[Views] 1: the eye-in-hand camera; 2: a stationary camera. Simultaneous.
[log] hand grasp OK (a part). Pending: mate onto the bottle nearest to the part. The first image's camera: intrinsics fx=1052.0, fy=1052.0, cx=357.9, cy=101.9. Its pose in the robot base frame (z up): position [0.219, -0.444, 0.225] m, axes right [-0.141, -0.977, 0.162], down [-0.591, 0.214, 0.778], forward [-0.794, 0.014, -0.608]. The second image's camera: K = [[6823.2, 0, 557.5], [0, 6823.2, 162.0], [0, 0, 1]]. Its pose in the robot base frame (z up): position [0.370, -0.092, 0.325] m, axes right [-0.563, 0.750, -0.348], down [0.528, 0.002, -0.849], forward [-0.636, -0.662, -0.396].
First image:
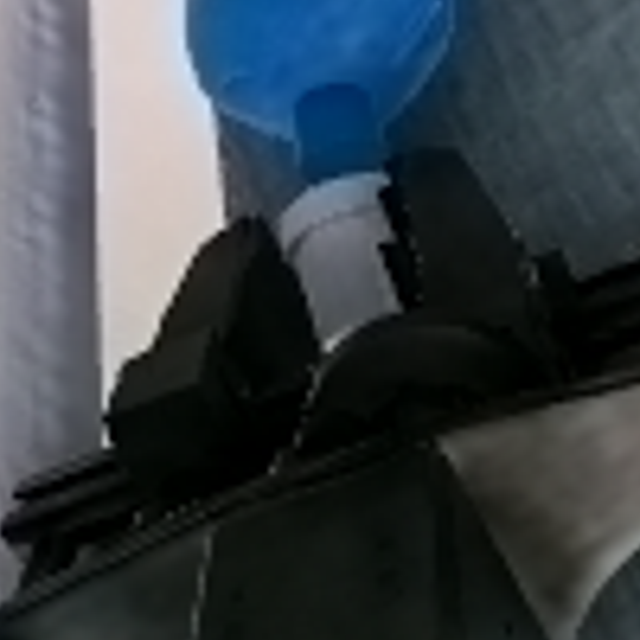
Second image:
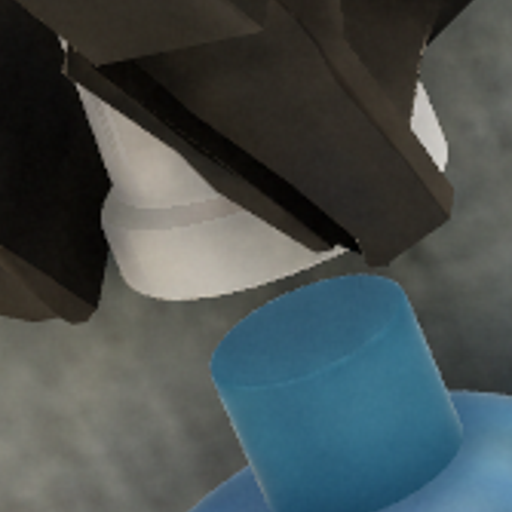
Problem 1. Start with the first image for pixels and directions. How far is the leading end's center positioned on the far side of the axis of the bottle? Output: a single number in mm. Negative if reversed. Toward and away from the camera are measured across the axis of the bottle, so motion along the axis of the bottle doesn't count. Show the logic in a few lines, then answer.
The first image: leading end at (353, 212), bottle at (343, 166)
The second image: leading end at (287, 217), bottle at (305, 328)
Let g be the gap along the axis, d the offset away from the first image's camera, and s the offset to the right in the first image
s ≈ 0.1 mm
In the first image it looks 8.1 mm out along the axis: 0.83 g + 0.56 d = 8.1
In the second image it looks 2.0 mm across the axis (right is positive): 0.78 d - 0.62 s = 2.0
Solving: g = 8.0 mm, d = 2.6 mm
=> +2.6

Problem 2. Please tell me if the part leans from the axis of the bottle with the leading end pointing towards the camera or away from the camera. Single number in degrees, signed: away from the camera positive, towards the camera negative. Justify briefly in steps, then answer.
If it were straight, the part would be seen about 58° from end-on
It's seen about 62° from end-on
Its rear end leans 62 - 58 = 4° away from the camera, so its leading end points towards the camera
=> -4

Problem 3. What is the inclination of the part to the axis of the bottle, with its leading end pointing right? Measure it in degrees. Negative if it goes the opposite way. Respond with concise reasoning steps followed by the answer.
Leading end at (353, 212)
10 mm back along its center line: (365, 264)
If it were straight, that would be at (362, 263)
The difference has a component of 3.0 px right
At about 6.08 px/mm, that's 3.0 / 6.08 = 0.5 mm
Its rear end leans asin(0.5 / 10) = 3° that way, so its leading end points left
=> -3
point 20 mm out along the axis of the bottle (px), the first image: (362, 267)
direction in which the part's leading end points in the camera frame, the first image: [-0.22, -0.80, 0.56]
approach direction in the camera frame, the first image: [-0.16, -0.78, 0.61]
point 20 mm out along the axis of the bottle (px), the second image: (204, 95)
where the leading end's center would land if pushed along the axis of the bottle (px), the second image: (327, 308)
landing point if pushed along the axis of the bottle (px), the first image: (345, 174)

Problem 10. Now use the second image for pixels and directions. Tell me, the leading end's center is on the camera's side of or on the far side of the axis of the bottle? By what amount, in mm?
far side, 1.7 mm

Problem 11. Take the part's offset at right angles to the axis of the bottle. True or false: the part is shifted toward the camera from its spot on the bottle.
False
